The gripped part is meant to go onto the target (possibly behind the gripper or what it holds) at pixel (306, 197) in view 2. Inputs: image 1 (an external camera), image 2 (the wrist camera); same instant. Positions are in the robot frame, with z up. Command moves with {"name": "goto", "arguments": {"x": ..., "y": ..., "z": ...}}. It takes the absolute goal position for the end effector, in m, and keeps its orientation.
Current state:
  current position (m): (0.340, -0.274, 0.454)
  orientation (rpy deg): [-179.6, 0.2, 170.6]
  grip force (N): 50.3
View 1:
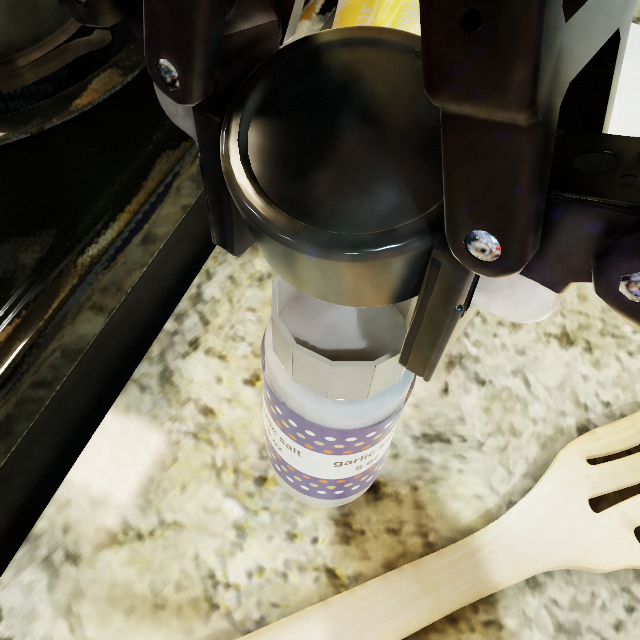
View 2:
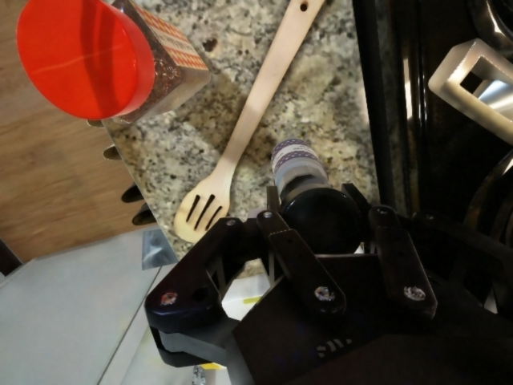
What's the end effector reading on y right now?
-0.274 m
